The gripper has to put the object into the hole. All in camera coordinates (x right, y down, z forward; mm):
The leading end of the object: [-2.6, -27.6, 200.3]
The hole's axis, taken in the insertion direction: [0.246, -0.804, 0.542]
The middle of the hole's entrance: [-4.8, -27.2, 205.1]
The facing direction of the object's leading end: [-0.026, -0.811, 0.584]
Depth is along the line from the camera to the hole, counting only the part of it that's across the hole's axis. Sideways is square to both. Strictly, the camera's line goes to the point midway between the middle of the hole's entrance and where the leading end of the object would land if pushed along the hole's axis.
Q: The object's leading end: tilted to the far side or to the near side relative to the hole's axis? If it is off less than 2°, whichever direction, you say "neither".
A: far side
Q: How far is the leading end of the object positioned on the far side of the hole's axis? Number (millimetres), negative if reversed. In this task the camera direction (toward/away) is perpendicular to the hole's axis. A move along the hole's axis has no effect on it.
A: -4.7
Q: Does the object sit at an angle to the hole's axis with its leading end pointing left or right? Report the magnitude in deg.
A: left, 15°
